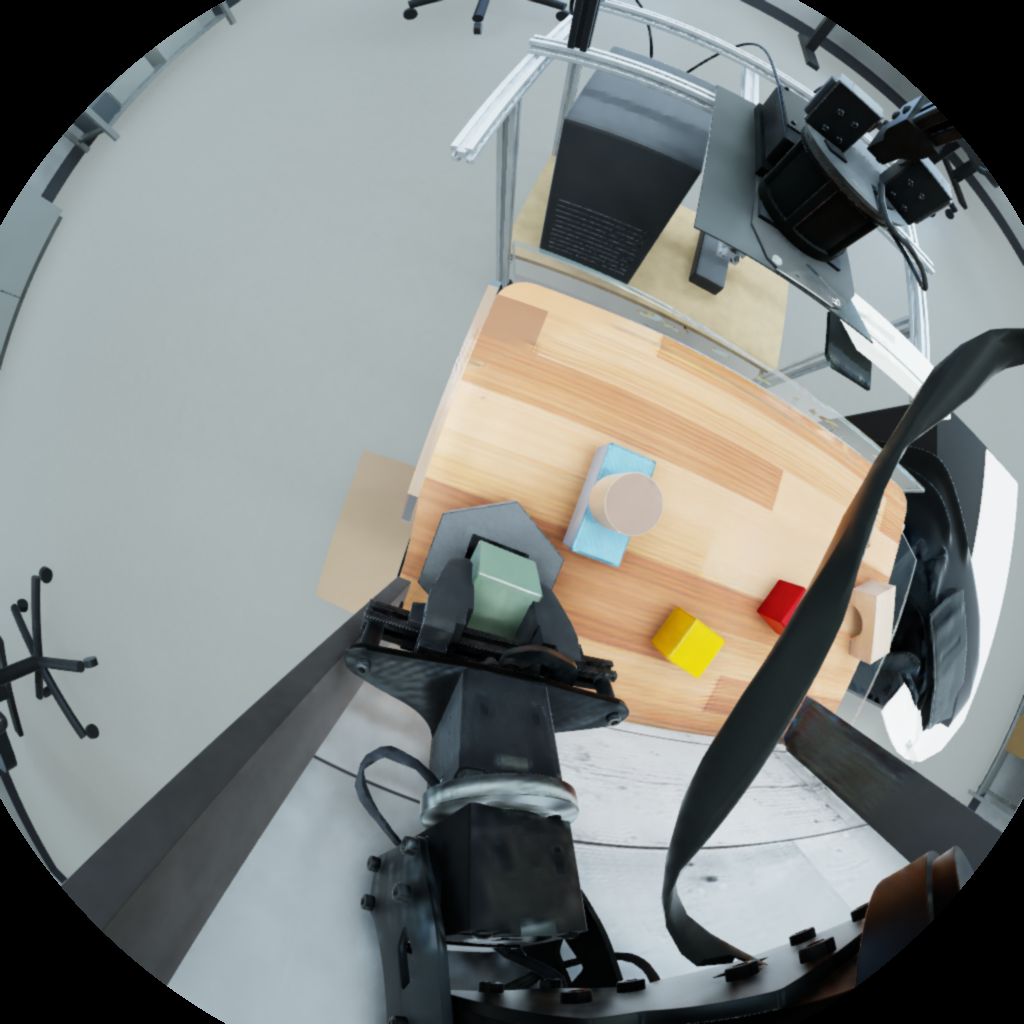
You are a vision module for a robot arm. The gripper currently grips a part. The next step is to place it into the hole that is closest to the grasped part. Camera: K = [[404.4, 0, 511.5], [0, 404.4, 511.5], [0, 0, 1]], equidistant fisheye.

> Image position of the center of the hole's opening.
[490, 571]

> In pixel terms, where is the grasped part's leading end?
[495, 574]

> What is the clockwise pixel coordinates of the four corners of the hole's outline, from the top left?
[472, 533], [529, 554], [508, 609], [452, 588]

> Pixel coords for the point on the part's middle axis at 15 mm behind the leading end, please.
[495, 592]

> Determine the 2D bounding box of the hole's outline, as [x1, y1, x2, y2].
[452, 533, 529, 609]

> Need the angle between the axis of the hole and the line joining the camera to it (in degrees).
11

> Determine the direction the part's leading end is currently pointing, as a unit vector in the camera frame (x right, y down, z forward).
[-0.05, -0.40, 0.91]

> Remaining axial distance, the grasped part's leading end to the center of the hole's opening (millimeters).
Hard to tell when looking along the axis: roughly 0 to 18 mm. A side view would help.

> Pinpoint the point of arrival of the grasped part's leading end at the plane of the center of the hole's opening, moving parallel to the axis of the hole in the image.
[495, 571]

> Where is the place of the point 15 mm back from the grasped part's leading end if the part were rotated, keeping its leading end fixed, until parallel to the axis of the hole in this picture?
[495, 581]

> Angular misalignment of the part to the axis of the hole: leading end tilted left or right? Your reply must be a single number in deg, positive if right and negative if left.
-1

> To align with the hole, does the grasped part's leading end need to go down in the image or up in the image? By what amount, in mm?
0.4 mm down

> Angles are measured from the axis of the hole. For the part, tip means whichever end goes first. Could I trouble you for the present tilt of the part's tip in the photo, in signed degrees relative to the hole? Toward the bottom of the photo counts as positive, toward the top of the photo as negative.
-21°

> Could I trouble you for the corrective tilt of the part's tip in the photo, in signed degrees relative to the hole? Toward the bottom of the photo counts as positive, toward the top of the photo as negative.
+21°

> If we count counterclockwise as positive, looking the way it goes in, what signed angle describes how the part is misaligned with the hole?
-4°

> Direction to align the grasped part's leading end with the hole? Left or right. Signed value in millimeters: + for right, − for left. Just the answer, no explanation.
-2.4

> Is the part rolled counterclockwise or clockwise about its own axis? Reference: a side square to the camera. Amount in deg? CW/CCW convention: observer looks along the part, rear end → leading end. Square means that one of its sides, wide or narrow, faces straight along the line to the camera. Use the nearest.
26° clockwise

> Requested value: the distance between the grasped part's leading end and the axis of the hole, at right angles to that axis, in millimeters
2.5
